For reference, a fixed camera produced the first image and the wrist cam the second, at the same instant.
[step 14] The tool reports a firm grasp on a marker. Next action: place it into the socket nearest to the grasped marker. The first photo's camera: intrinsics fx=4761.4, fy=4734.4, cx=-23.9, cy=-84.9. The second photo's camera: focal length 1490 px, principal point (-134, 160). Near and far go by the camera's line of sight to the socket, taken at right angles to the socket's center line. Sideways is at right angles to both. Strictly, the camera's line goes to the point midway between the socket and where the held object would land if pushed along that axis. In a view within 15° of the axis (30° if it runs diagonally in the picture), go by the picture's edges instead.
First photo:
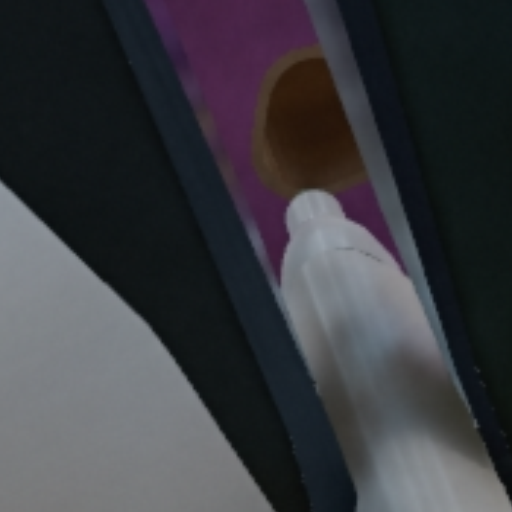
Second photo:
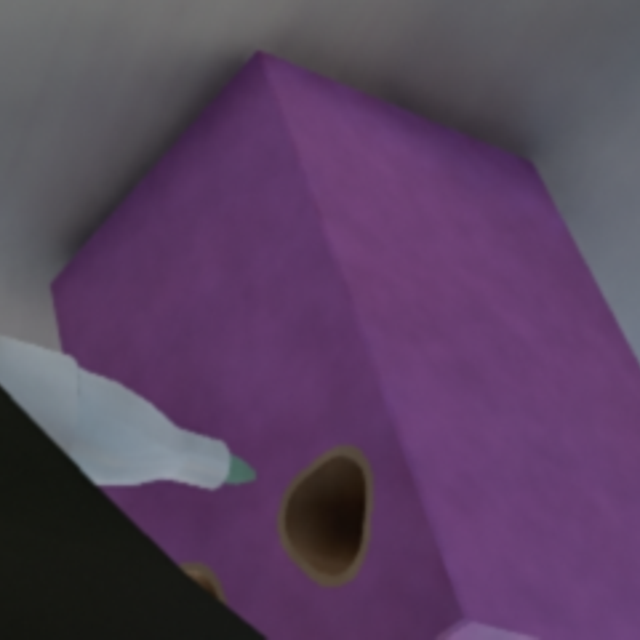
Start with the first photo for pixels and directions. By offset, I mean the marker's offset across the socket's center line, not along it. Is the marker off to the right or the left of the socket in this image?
The left
